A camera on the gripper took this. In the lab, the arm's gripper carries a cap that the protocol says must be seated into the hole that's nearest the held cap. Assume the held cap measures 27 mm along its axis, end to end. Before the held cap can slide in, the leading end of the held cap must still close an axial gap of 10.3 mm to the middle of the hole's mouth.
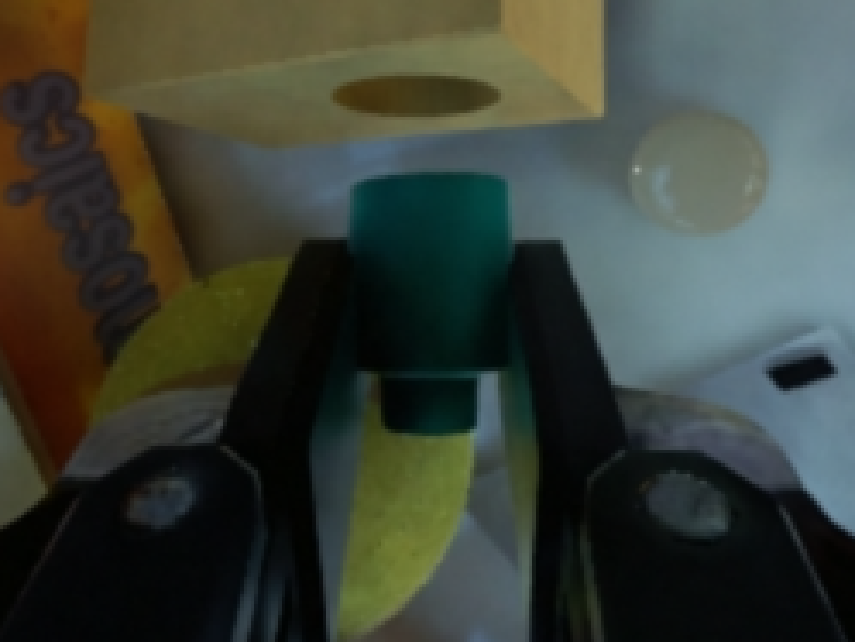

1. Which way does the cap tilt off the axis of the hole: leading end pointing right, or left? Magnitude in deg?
Left, 1°
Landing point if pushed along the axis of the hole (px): (430,94)
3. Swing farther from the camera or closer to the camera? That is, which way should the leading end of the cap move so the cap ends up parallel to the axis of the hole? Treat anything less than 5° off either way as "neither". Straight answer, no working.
neither
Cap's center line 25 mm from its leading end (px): (428,407)
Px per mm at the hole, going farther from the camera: 2.2
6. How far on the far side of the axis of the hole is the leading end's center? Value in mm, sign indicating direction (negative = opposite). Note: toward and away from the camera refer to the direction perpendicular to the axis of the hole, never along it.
-1.8
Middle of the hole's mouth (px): (415,97)
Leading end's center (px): (428,182)
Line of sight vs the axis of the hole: 75°
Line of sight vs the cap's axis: 81°
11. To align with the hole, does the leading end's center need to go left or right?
Left
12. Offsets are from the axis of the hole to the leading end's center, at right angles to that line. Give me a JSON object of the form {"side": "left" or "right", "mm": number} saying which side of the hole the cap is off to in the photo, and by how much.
{"side": "right", "mm": 1.8}
